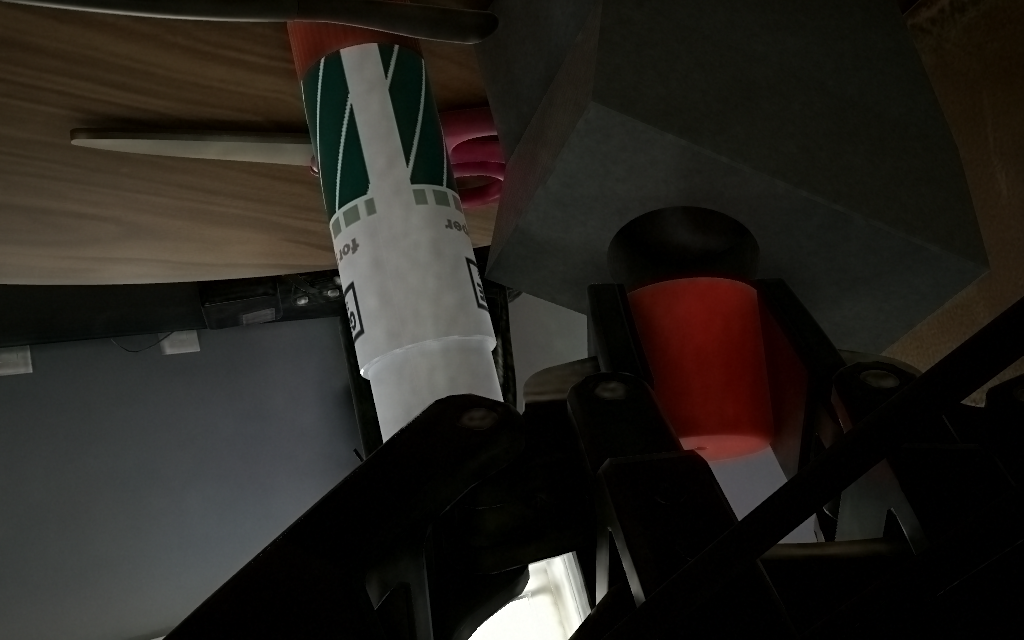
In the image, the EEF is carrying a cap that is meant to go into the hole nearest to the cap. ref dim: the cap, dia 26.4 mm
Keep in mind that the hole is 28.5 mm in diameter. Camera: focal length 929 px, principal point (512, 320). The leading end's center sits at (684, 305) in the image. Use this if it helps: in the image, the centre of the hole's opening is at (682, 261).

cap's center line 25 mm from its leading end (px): (699, 441)
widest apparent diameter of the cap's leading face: 149 px
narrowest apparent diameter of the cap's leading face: 51 px
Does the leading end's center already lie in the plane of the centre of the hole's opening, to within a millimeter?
no
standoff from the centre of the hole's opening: 11.0 mm
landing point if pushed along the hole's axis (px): (685, 261)
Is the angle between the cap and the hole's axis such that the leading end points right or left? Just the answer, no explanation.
left
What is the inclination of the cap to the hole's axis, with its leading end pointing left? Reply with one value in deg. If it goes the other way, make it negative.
6
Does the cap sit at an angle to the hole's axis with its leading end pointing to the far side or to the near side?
near side
